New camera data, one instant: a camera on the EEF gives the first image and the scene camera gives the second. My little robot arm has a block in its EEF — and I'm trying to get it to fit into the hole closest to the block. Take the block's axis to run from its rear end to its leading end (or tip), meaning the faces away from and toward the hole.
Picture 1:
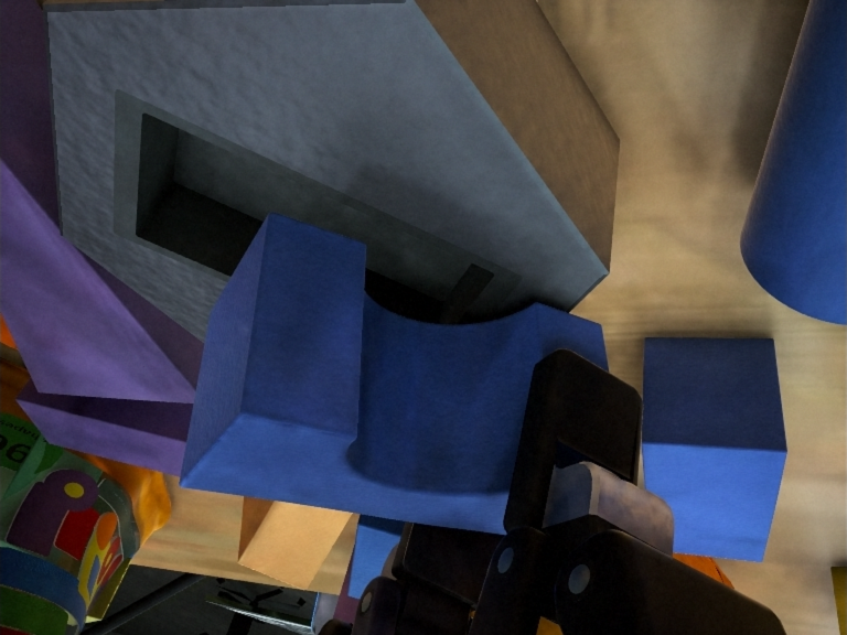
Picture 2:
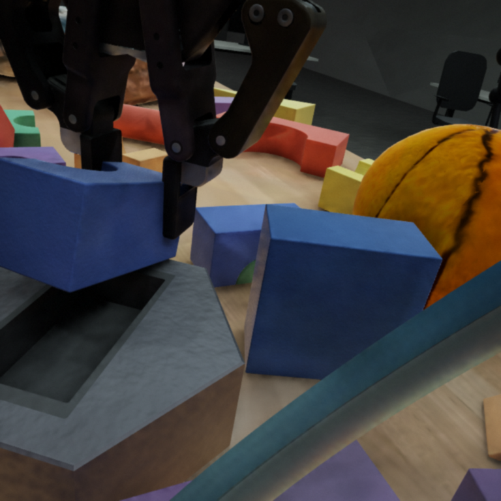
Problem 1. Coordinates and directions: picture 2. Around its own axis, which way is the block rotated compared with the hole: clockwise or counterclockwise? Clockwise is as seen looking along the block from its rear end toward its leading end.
clockwise

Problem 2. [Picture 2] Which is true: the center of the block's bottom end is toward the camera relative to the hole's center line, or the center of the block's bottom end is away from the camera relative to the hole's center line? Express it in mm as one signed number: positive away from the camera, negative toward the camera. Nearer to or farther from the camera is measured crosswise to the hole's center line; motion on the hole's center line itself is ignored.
25.6

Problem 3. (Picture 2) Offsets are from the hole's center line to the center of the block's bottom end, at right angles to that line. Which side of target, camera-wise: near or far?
Far.

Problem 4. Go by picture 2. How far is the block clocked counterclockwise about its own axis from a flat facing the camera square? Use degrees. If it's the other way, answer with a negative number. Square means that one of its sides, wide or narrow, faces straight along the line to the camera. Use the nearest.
-35.0

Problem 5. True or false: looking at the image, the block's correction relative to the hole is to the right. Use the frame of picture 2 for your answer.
False

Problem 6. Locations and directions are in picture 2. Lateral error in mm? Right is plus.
6.7 mm

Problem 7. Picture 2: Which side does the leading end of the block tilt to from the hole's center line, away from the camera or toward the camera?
toward

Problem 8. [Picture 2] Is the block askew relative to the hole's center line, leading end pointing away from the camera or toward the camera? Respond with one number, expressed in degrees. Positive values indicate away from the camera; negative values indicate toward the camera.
-11.9

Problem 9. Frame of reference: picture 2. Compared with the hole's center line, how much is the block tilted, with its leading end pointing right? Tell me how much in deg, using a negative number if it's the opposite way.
-9.0

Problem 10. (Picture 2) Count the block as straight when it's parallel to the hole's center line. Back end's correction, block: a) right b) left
b

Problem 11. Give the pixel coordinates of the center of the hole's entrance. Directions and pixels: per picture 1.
x=304, y=254

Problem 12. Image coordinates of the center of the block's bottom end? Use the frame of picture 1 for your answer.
x=409, y=316

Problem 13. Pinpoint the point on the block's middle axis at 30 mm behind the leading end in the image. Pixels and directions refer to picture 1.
x=408, y=452

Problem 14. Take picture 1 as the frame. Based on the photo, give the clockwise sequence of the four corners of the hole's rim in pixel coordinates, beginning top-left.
x=142, y=111, x=496, y=274, x=426, y=361, x=134, y=235

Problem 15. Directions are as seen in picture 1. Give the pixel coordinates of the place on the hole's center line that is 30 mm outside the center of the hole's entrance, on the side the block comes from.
x=254, y=362

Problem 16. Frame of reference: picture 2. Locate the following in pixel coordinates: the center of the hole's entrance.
x=78, y=316

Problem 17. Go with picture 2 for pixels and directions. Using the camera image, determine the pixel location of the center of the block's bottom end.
x=94, y=258

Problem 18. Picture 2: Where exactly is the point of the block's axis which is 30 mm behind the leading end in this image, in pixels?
x=105, y=188

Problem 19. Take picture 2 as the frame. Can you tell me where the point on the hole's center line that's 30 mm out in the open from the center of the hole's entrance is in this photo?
x=75, y=247

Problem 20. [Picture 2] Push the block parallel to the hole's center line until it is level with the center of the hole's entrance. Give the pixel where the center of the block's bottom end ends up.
x=94, y=279

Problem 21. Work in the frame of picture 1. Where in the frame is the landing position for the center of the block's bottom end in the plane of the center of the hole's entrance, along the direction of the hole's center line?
x=420, y=282

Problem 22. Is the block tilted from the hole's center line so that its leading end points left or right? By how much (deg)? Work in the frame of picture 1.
left, 14.6°
